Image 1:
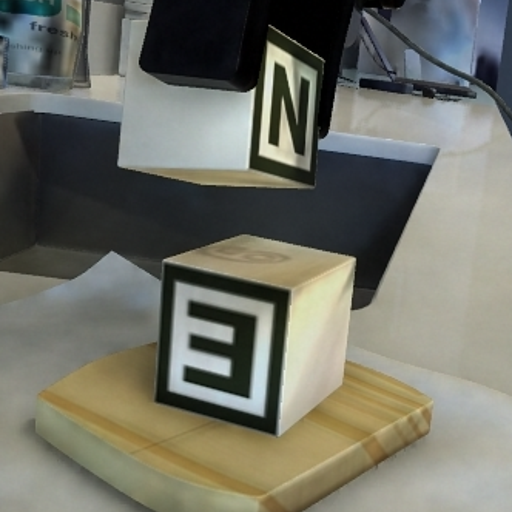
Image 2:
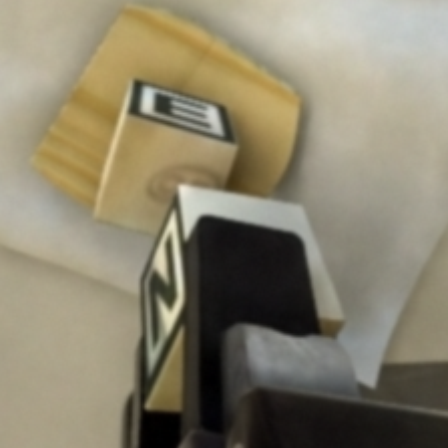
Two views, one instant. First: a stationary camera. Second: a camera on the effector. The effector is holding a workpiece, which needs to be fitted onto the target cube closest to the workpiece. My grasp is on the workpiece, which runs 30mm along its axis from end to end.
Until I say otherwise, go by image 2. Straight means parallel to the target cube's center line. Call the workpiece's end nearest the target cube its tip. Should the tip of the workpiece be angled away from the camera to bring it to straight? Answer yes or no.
yes
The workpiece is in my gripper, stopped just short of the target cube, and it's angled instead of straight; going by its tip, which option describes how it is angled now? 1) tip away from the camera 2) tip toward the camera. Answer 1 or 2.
2
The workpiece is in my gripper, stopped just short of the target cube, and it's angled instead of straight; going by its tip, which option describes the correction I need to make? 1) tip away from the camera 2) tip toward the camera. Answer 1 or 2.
1
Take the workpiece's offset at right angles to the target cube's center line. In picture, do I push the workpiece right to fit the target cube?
No
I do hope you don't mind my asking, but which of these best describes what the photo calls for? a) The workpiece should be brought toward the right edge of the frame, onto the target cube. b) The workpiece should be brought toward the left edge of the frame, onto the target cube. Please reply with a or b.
b
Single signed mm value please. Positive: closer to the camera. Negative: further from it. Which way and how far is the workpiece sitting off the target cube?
-8.8
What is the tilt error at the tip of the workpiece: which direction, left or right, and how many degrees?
Left, 2.1°
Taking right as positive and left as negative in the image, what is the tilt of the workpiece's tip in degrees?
-2.1°
